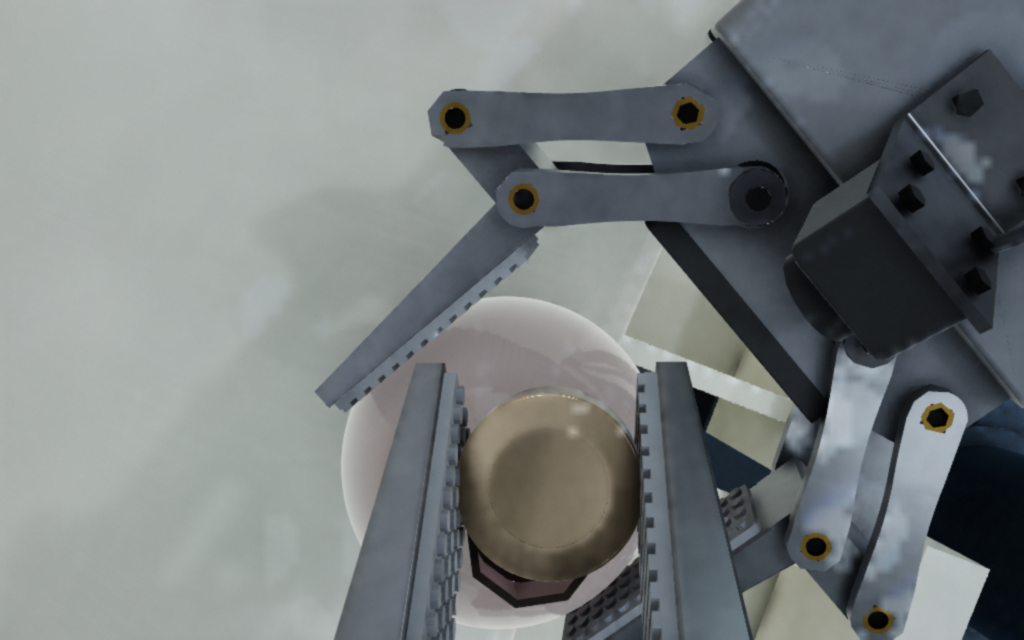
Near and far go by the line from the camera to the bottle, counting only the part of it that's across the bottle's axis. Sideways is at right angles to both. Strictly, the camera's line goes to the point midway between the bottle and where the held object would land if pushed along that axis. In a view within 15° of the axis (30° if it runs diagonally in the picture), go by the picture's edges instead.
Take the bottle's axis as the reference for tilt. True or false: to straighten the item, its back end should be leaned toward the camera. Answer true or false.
false

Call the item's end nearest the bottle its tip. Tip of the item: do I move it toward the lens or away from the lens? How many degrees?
Toward the lens, 6°

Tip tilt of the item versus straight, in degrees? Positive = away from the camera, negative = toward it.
+6°

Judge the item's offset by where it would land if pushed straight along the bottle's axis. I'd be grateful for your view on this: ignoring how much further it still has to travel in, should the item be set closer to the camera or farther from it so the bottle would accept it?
farther

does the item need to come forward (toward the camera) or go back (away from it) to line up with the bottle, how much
back, 10 mm

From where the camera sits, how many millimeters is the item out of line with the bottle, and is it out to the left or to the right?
8 mm, to the right

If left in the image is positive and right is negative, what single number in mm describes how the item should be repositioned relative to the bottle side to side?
+8 mm

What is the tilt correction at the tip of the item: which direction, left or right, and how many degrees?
Left, 8°

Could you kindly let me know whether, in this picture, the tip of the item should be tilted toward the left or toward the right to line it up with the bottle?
The tip should be tilted toward the left.
